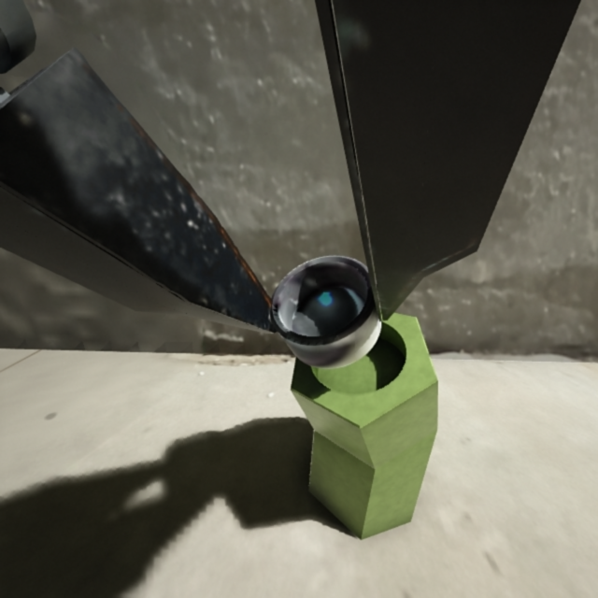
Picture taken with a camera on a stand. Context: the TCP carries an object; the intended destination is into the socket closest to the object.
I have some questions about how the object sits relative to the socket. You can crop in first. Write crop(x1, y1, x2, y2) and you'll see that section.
crop(200, 240, 440, 480)
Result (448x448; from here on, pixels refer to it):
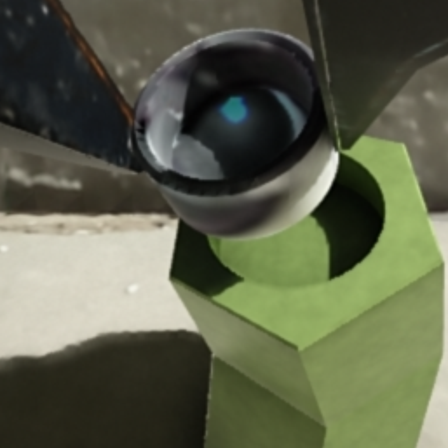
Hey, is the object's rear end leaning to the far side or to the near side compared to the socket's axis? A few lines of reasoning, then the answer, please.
Leading end at (246, 157)
10 mm back along its center line: (231, 123)
If it were straight, that would be at (231, 112)
The difference has a component of 9.2 px to the near side
At about 3.95 px/mm, that's 9.2 / 3.95 = 2.3 mm
Its rear end leans asin(2.3 / 10) = 13° that way, so its leading end points to the far side
=> near side
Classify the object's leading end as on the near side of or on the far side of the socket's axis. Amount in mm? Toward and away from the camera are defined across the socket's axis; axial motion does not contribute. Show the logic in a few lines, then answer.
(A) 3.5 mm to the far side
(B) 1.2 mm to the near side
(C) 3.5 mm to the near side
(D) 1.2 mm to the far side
Leading end at (246, 157), socket at (290, 207)
Gap along the axis ≈ 10.8 mm
Pushed straight in, it lands at (260, 199)
Its miss has a component of 15.2 px to the far side
Scale that way ≈ 4.36 px/mm
Offset = 15.2 / 4.36 = 3.5 mm
=> A
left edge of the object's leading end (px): (164, 183)
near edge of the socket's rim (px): (317, 285)
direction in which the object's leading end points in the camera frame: [0.33, 0.59, 0.73]
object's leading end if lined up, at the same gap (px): (277, 163)
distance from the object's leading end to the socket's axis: 5.8 mm
